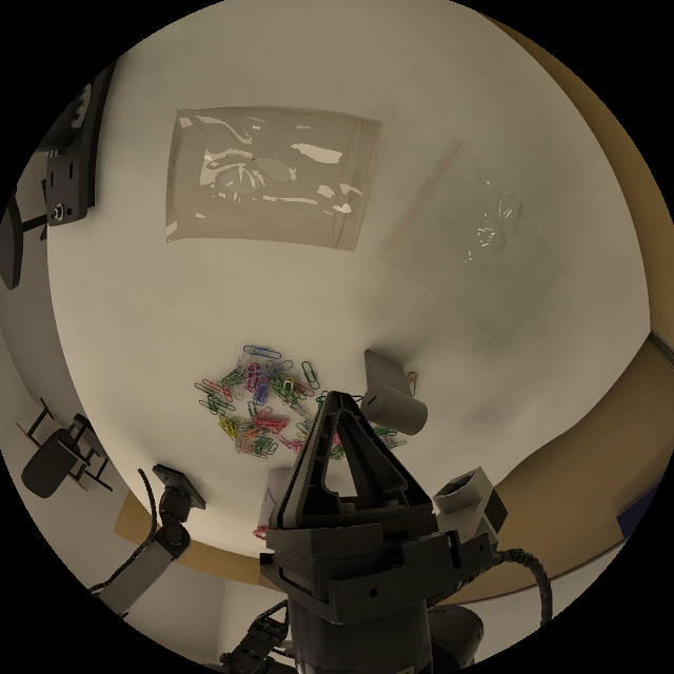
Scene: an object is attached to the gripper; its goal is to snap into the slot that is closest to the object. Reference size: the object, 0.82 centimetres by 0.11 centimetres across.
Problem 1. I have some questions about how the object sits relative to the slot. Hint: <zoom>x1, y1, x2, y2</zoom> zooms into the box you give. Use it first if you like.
<zoom>310, 360, 420, 470</zoom>
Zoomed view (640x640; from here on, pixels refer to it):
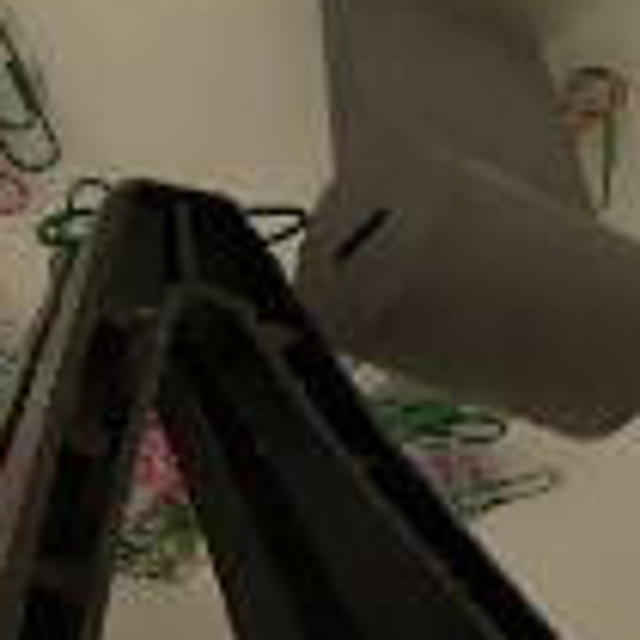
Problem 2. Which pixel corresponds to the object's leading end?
[302, 225]
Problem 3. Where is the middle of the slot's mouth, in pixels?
[360, 236]
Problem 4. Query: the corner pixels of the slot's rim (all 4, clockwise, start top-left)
[332, 254], [386, 201], [389, 217], [333, 270]
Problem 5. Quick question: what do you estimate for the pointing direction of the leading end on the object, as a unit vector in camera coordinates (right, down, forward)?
[0.86, 0.11, 0.50]
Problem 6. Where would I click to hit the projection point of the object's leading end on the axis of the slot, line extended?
[336, 226]
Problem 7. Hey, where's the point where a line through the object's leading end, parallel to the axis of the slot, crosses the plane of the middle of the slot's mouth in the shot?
[326, 235]
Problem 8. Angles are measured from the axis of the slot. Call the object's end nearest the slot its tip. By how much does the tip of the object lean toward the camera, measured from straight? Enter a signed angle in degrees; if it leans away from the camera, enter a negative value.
-11°
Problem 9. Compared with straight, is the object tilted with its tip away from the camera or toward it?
It's tilted with its tip away from the camera.
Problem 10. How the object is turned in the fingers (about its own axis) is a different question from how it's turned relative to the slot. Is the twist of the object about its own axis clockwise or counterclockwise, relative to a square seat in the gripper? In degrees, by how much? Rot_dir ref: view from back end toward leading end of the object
Unclear from this view: somewhere between 26° clockwise and 10° counterclockwise. I'd look again from closer, or from another side.
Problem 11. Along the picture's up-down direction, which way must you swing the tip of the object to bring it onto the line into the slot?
Downward
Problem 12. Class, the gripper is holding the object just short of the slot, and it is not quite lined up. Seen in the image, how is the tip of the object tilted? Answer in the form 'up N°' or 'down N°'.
up 20°
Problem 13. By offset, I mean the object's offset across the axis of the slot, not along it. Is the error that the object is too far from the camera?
Yes
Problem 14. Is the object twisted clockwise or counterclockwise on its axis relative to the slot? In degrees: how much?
Can't tell exactly from this view: probably between 30° clockwise and 6° counterclockwise. A closer look or another angle would help.
